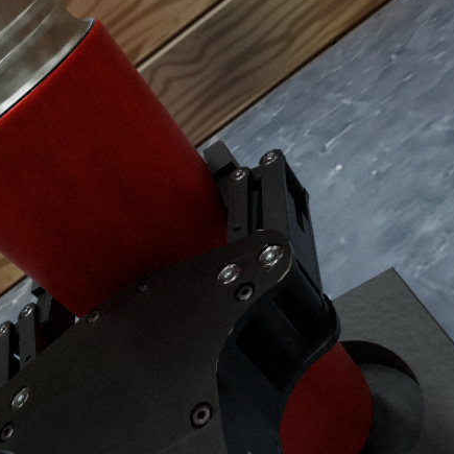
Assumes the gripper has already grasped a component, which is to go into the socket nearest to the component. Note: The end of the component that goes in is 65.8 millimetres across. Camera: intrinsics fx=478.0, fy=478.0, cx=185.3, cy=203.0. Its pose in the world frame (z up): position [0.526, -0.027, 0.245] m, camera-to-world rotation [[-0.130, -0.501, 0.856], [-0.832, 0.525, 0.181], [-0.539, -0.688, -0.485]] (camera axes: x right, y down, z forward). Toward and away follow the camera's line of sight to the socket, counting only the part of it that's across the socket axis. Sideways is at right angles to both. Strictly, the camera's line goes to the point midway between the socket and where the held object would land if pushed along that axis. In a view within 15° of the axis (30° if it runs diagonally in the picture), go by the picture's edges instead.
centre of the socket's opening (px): (345, 404)
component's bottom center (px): (304, 412)
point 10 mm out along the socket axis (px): (337, 393)
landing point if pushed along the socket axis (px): (307, 415)
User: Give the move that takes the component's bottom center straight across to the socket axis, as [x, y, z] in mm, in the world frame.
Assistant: [-3.8, -18.9, 0.0]
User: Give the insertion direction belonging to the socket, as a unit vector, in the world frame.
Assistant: [0.00, 0.00, -1.00]
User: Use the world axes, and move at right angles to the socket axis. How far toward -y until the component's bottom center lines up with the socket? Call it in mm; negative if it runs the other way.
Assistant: 18.9
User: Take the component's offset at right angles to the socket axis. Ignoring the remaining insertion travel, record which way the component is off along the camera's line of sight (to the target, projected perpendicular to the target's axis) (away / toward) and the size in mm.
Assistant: Away, 8.6 mm
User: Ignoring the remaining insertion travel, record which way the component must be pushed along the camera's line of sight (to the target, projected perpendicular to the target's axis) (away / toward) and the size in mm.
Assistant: Toward, 8.6 mm
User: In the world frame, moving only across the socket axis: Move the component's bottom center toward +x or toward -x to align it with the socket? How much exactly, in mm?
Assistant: 3.8 mm -x
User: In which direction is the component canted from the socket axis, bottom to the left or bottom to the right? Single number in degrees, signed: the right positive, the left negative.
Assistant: 1
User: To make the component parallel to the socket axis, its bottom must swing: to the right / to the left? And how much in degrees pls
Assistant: 1 degree left
